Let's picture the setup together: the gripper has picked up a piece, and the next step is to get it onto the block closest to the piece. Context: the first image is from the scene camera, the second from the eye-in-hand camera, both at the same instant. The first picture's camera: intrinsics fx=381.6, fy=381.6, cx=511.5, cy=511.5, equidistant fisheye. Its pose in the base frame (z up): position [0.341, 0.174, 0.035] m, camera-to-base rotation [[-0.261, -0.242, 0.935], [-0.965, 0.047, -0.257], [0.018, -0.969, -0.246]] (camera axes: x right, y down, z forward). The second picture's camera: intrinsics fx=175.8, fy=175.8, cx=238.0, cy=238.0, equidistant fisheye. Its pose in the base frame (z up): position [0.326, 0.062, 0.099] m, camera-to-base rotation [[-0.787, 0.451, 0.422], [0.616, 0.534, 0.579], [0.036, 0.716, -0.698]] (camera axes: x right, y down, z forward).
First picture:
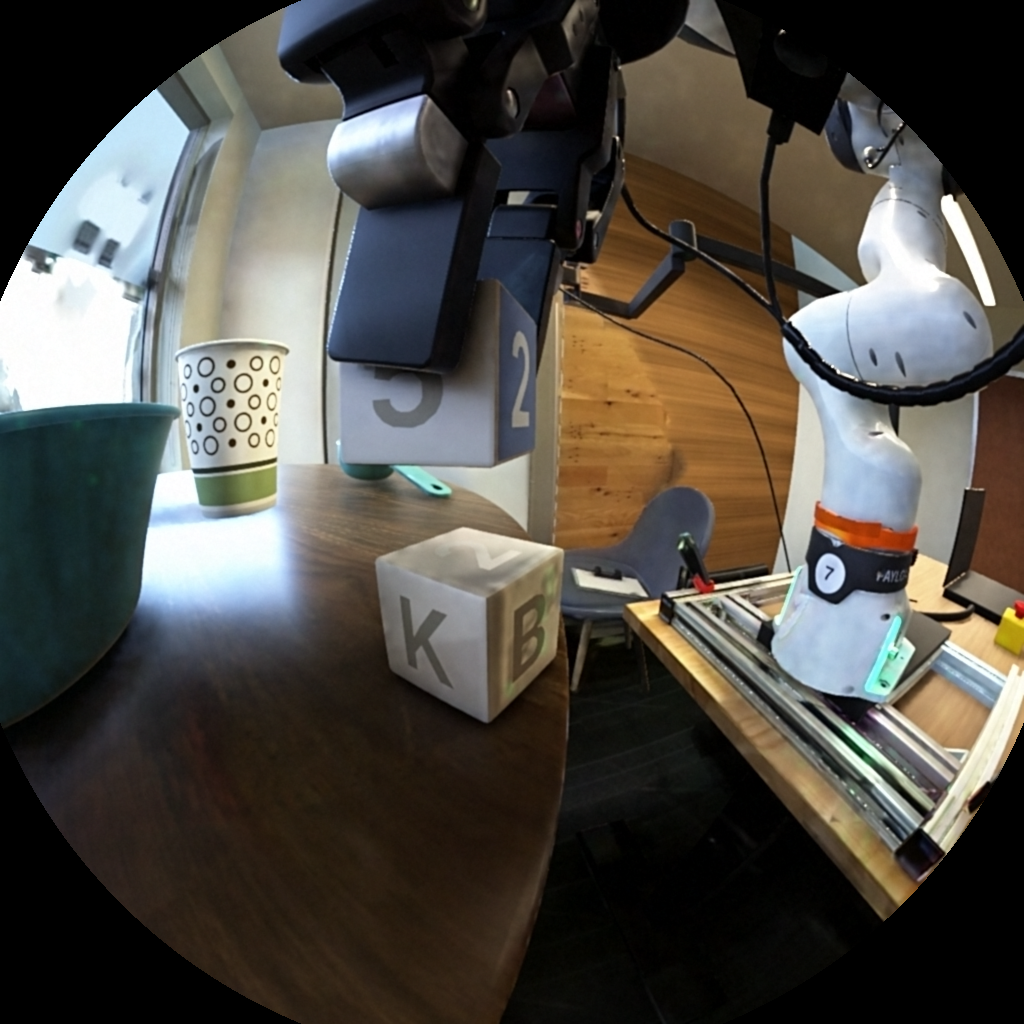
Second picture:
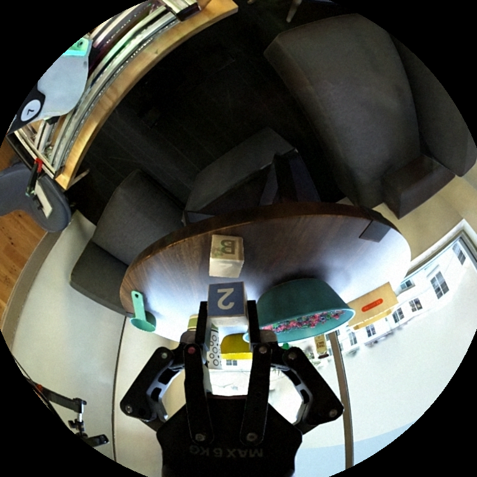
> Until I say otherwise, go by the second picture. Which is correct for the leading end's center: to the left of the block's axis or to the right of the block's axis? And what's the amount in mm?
right, 3.3 mm
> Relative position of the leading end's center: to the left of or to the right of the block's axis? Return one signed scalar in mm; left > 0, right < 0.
-3.3
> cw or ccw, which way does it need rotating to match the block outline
cw
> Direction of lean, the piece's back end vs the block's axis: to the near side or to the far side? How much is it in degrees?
far side, 1°
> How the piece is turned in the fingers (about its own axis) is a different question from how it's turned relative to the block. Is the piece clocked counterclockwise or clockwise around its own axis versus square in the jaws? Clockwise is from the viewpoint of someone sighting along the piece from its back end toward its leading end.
counterclockwise
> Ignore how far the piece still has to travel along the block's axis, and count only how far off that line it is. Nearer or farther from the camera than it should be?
farther
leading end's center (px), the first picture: [446, 457]
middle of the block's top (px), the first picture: [471, 552]
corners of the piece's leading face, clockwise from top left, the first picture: [338, 465], [416, 450], [536, 453], [496, 469]
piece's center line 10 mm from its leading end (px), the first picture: [445, 406]
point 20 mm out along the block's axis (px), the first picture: [471, 457]
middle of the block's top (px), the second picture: [225, 269]
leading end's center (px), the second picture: [229, 290]
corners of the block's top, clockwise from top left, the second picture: [210, 258], [244, 260], [238, 278], [208, 276]
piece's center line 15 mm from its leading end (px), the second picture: [229, 306]
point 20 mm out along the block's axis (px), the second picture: [225, 288]
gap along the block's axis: 20.1 mm
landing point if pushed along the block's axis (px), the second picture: [229, 271]
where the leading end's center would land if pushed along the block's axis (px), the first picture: [448, 554]
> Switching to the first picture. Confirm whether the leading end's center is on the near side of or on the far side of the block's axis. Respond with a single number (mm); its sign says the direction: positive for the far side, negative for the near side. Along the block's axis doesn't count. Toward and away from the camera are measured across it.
-0.7
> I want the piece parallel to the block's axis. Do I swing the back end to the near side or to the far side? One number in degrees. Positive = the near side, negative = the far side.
0
